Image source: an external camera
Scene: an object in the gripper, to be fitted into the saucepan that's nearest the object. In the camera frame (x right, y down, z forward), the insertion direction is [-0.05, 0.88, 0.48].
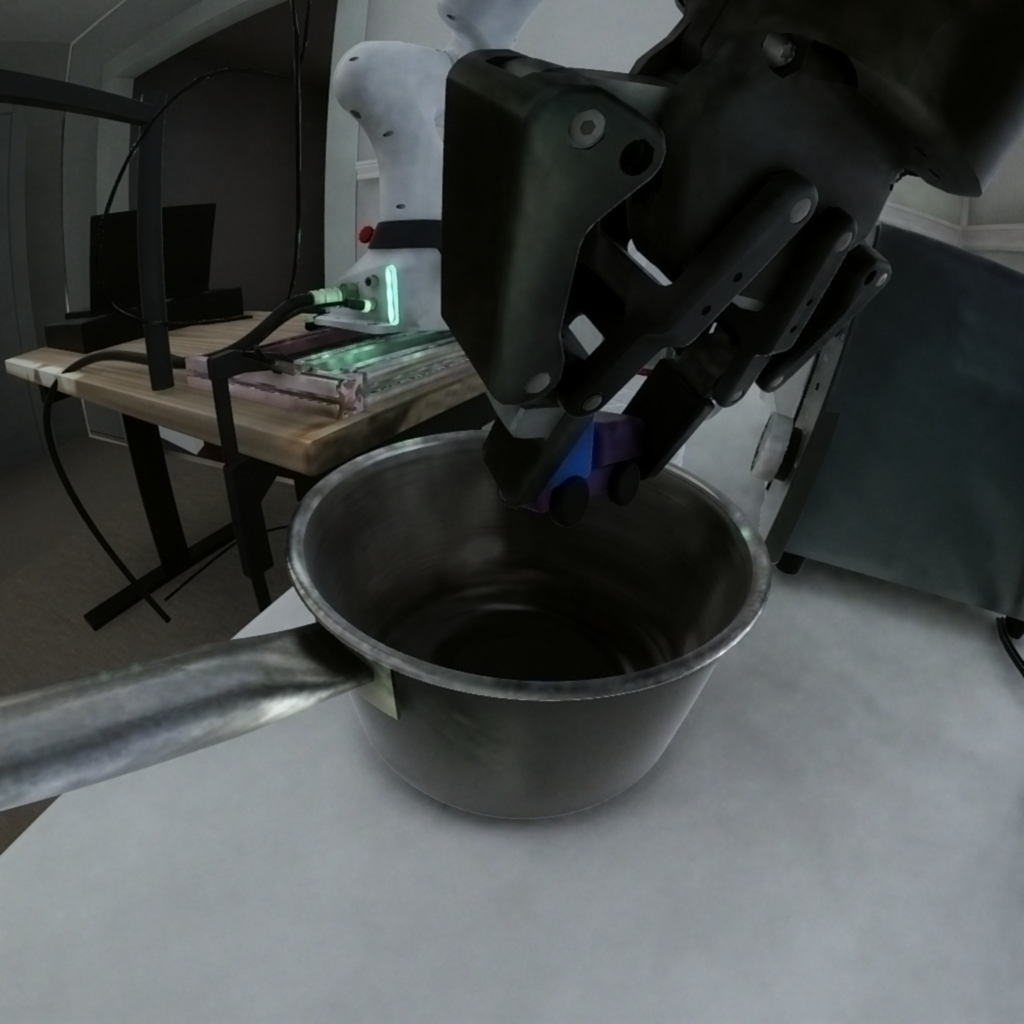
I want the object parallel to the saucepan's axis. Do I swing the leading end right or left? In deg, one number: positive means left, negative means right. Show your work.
Leading end at (569, 506)
10 mm back along its center line: (571, 476)
If it were straight, that would be at (573, 477)
The difference has a component of 1.6 px left
At about 3.23 px/mm, that's 1.6 / 3.23 = 0.5 mm
Its upper end leans asin(0.5 / 10) = 3° that way, so its leading end points right
Final answer: +3

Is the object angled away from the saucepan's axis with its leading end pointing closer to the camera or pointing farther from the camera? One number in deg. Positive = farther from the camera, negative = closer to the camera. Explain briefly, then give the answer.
If it were straight, the object would be seen about 62° from end-on
It's seen about 71° from end-on
Its upper end leans 71 - 62 = 9° farther from the camera, so its leading end points closer to the camera
Final answer: -9

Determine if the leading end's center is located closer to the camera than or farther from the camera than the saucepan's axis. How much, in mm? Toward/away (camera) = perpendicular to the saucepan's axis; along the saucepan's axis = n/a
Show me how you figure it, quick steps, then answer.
Leading end at (569, 506), saucepan at (532, 510)
Gap along the axis ≈ 3.4 mm
Pushed straight in, it lands at (568, 515)
Its miss has a component of 1.4 px closer to the camera
Scale that way ≈ 1.49 px/mm
Offset = 1.4 / 1.49 = 0.9 mm
Final answer: closer, 0.9 mm

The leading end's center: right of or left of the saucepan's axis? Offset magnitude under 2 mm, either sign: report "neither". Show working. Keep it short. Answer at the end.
Leading end at (569, 506), saucepan at (532, 510)
Gap along the axis ≈ 3.4 mm
Pushed straight in, it lands at (568, 515)
Its miss has a component of 36.4 px right
Scale that way ≈ 3.13 px/mm
Offset = 36.4 / 3.13 = 11.6 mm
Final answer: right

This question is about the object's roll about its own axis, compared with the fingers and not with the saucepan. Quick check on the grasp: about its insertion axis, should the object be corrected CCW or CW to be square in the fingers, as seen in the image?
CW

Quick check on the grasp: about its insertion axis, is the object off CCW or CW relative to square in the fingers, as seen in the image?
CCW

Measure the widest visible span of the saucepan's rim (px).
459 px

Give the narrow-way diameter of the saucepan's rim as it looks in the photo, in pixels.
245 px

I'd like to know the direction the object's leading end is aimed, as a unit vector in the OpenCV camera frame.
[-0.02, 0.94, 0.33]

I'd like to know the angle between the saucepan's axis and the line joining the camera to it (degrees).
62°
